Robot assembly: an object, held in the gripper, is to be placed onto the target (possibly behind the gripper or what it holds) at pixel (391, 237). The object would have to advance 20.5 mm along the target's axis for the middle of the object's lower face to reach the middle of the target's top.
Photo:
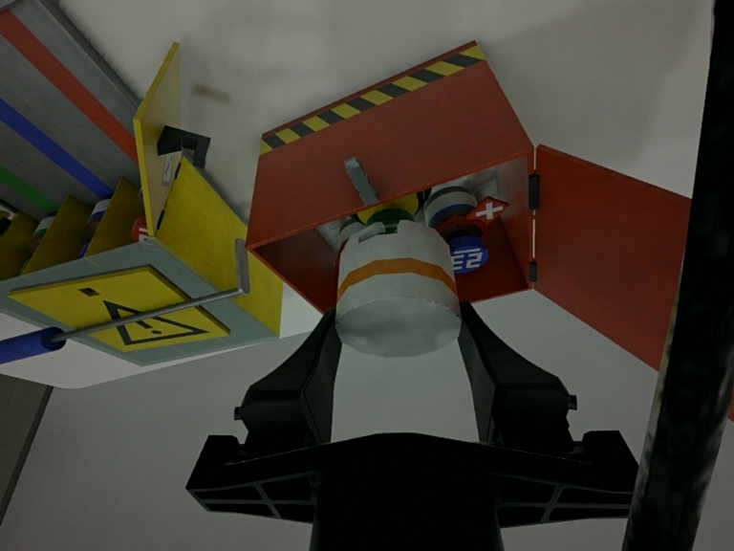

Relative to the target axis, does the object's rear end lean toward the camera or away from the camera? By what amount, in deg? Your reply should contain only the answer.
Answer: Toward, 4°

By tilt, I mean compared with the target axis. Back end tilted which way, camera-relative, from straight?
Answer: Toward the camera.

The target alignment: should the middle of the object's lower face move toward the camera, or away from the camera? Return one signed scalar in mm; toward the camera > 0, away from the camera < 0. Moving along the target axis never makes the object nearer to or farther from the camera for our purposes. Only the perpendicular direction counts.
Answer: -5.1

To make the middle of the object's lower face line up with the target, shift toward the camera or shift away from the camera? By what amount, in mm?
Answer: Away, 5.1 mm

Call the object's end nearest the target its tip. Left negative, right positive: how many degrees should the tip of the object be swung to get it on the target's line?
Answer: -4°

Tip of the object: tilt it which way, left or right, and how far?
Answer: 4° to the left

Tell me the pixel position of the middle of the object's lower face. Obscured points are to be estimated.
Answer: (394, 258)

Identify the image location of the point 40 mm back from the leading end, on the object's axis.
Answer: (397, 317)

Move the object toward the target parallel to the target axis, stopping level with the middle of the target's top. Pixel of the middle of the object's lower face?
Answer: (390, 232)

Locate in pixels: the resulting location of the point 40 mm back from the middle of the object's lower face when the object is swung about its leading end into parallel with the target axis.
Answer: (403, 319)
